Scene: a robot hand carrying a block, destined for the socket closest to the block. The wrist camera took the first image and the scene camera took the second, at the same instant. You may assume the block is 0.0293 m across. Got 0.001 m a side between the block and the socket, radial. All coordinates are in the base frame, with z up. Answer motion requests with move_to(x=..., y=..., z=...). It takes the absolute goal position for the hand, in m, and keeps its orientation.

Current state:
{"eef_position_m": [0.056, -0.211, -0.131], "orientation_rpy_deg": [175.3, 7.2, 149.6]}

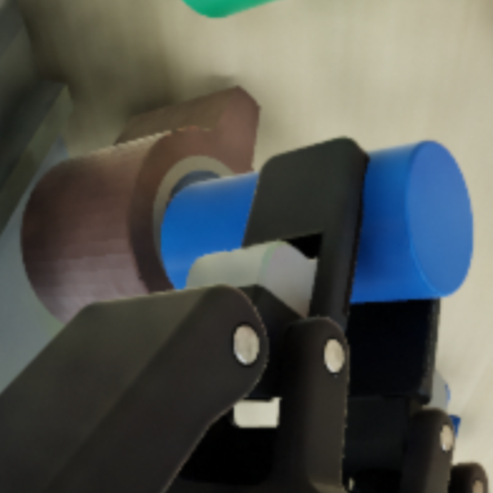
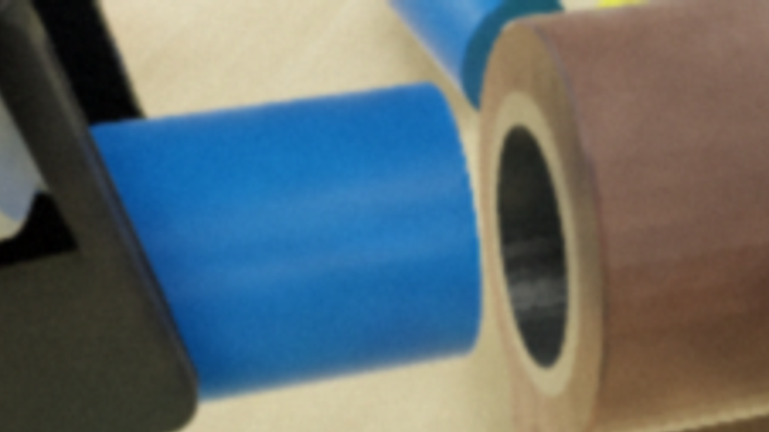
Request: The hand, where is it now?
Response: [0.056, -0.211, -0.131]
